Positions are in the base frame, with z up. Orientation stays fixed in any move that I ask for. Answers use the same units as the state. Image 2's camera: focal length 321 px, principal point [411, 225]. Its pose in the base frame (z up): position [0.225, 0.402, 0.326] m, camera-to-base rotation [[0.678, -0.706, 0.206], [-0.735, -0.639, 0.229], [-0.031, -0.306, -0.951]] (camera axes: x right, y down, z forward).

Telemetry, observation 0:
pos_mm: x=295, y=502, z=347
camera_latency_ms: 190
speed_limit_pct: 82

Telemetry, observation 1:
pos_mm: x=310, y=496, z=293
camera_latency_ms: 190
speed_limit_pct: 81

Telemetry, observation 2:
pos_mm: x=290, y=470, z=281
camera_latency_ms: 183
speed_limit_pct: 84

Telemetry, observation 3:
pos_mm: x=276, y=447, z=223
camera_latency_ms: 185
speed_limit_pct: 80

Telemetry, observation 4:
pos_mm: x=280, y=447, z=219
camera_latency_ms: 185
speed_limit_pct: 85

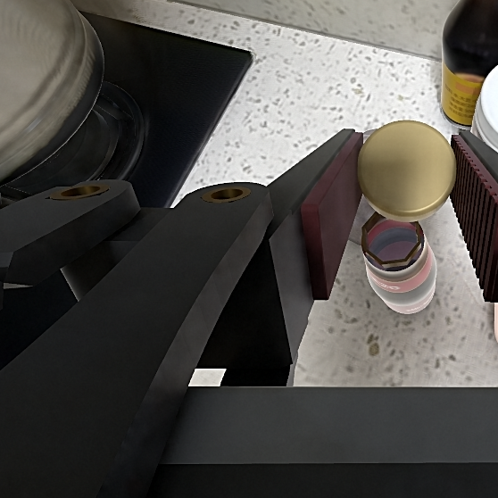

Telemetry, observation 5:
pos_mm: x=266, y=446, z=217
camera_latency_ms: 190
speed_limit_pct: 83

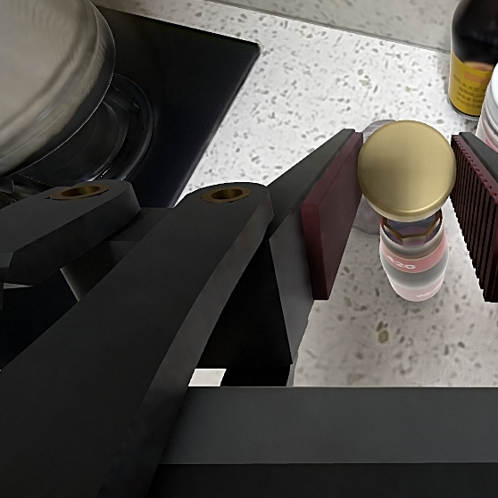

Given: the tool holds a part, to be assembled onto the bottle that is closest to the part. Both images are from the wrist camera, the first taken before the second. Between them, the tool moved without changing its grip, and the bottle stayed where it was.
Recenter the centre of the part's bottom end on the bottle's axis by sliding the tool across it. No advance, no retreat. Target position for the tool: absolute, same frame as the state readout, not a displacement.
x=266, y=446, z=217
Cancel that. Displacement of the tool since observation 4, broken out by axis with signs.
x=-14, y=-1, z=-2
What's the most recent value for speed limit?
83%
